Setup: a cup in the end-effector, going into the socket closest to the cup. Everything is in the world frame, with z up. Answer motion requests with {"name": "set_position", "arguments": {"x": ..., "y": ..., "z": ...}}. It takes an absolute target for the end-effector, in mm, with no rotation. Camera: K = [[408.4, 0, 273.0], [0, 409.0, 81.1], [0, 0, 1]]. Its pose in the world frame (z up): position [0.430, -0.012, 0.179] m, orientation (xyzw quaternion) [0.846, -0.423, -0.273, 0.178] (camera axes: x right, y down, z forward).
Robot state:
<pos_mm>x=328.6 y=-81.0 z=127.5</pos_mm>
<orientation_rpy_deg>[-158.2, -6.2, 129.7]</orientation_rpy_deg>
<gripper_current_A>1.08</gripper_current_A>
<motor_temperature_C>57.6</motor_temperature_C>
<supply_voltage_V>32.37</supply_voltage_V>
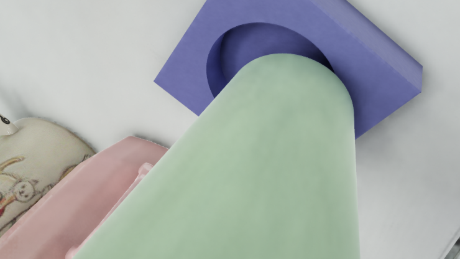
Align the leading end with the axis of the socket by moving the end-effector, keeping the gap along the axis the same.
{"name": "set_position", "arguments": {"x": 328.8, "y": -67.1, "z": 127.5}}
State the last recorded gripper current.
1.08 A
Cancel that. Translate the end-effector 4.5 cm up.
{"name": "set_position", "arguments": {"x": 328.6, "y": -81.0, "z": 172.5}}
